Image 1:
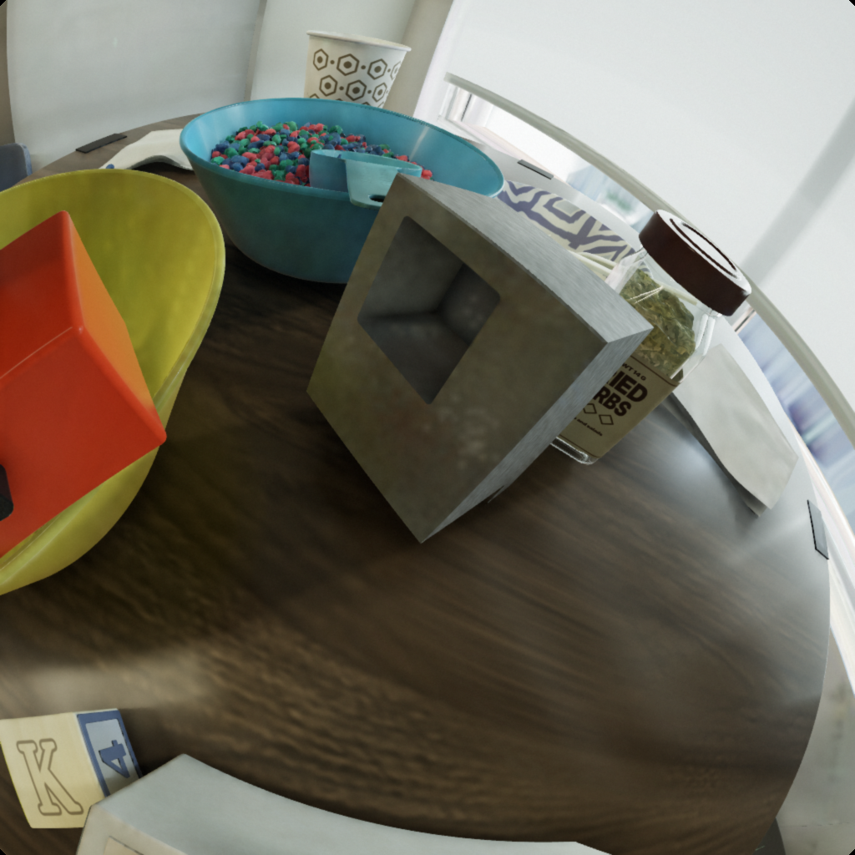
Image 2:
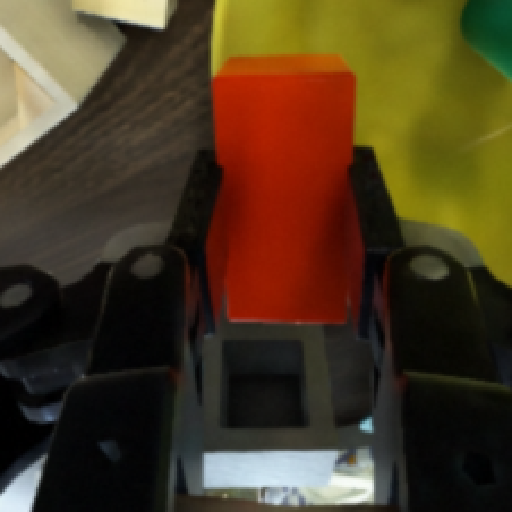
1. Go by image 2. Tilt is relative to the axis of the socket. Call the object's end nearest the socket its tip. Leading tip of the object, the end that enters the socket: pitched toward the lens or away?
Toward the lens
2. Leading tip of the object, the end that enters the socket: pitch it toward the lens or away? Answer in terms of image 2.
Away
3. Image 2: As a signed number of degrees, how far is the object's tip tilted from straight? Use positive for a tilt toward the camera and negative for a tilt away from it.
+23°
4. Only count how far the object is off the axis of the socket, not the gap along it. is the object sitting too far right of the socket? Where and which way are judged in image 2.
yes
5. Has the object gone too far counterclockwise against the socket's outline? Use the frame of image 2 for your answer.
No
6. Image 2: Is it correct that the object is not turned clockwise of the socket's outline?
No
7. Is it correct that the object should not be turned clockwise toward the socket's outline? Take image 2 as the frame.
Yes
